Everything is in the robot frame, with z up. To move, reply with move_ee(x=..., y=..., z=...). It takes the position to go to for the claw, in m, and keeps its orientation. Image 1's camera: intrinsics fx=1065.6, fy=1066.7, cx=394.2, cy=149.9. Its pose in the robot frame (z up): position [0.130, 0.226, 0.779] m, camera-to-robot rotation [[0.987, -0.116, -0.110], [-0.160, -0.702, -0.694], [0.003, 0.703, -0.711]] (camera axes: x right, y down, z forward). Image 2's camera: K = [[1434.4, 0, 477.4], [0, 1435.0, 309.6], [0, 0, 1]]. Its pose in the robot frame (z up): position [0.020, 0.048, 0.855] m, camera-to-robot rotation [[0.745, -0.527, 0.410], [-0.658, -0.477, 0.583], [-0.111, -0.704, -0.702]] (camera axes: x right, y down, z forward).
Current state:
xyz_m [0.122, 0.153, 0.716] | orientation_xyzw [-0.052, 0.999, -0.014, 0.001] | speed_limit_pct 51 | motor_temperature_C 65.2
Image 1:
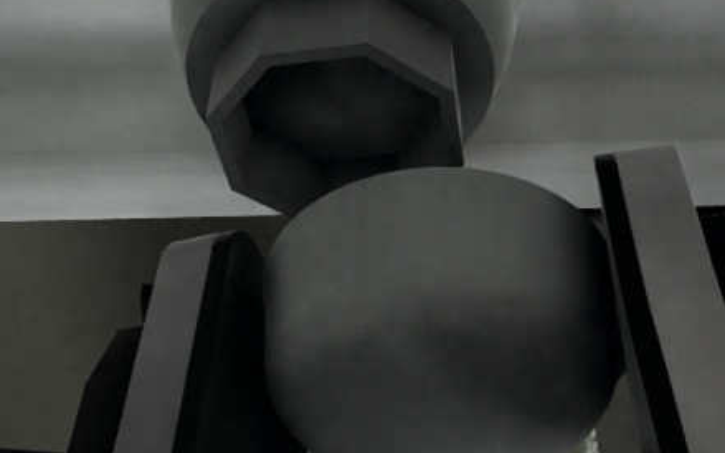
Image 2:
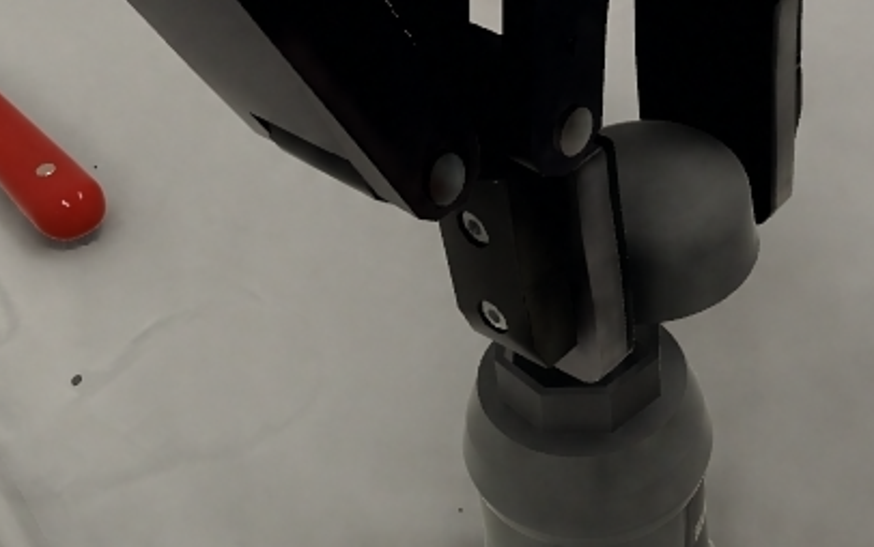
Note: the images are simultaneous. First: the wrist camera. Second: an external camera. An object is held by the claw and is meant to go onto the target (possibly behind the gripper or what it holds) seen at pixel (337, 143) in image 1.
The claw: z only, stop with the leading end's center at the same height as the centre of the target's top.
move_ee(x=0.122, y=0.153, z=0.701)
